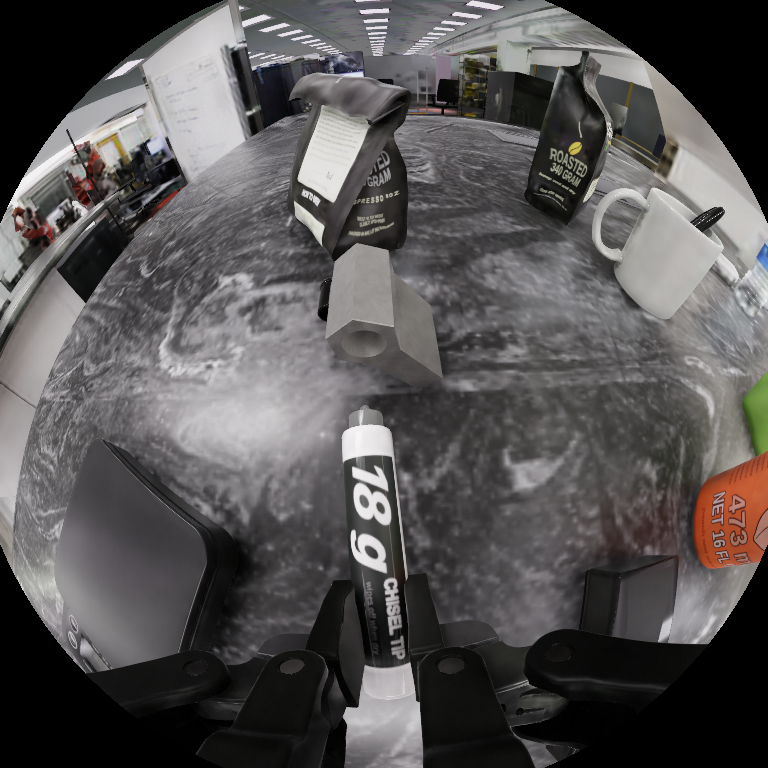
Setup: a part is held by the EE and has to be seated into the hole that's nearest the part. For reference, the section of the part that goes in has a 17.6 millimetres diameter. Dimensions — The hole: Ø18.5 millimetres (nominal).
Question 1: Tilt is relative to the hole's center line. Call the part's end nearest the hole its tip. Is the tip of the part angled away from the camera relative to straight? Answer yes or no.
yes

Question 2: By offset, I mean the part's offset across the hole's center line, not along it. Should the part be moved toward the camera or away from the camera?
toward the camera

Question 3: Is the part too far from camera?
Yes

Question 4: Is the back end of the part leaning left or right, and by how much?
Right, 3.4°
